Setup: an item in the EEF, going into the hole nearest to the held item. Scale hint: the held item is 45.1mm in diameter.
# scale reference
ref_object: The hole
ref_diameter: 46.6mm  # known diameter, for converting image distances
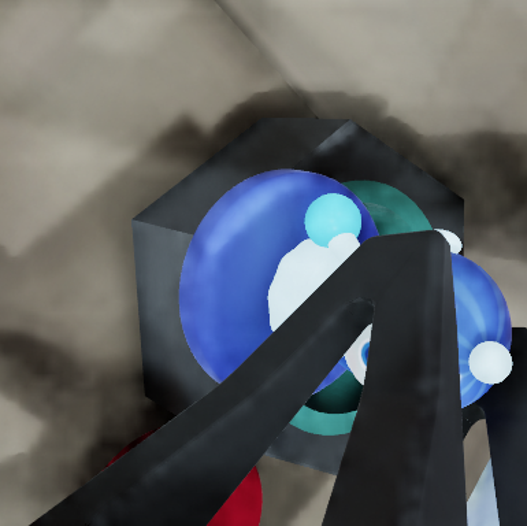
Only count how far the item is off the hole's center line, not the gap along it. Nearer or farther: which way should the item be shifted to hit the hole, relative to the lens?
Farther
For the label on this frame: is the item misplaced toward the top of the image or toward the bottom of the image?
Top
